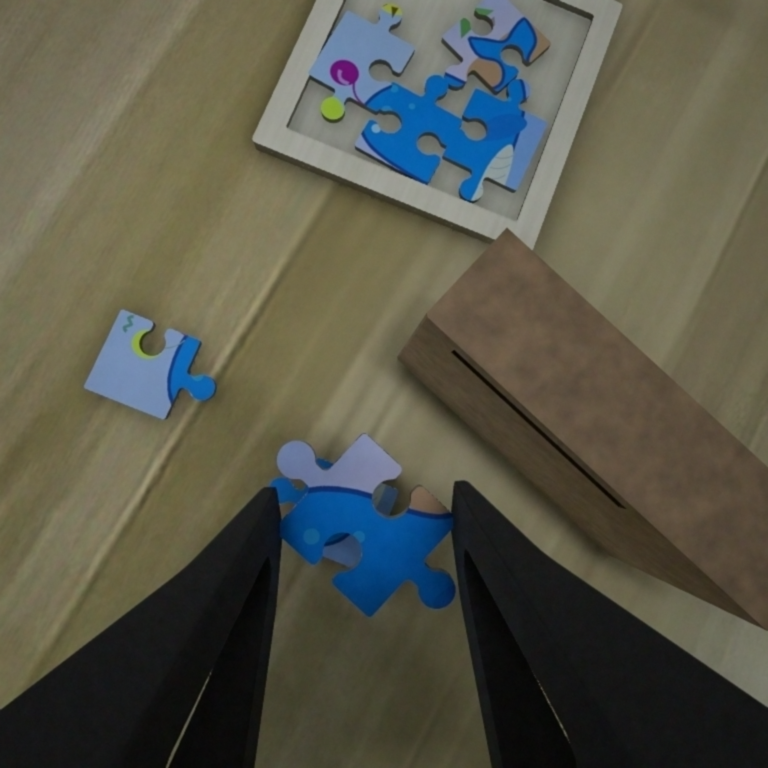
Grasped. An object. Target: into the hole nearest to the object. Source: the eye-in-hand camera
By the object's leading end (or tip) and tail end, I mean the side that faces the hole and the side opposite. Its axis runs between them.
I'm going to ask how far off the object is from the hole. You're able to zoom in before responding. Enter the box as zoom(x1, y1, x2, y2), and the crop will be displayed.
zoom(260, 180, 730, 650)
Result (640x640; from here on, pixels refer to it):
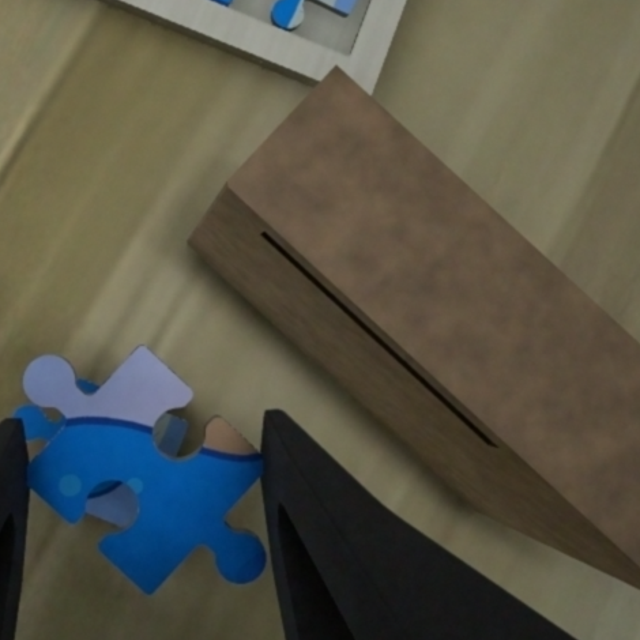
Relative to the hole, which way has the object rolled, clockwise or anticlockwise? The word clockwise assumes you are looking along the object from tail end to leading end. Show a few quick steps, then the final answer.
Across its leading end, its midline runs from [141, 342] to [270, 462]
Matched to the hole, that would run from [141, 342] to [271, 463]
So it's rolled about 2° clockwise
Final answer: clockwise
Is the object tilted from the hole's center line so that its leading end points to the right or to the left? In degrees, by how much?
right, 1°
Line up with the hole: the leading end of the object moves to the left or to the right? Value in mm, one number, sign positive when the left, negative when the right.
-14.5
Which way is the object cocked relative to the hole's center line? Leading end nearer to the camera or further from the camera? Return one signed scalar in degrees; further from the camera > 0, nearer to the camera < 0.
-5
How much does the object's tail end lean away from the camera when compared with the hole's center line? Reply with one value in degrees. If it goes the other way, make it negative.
5
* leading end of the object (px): [206, 402]
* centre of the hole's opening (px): [377, 339]
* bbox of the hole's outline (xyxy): [259, 230, 500, 448]
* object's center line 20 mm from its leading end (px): [126, 489]
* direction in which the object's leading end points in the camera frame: [0.68, -0.73, 0.03]
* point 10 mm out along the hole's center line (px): [340, 383]
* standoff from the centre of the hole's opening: 27.8 mm
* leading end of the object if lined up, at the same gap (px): [271, 462]
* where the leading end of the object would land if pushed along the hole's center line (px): [312, 283]
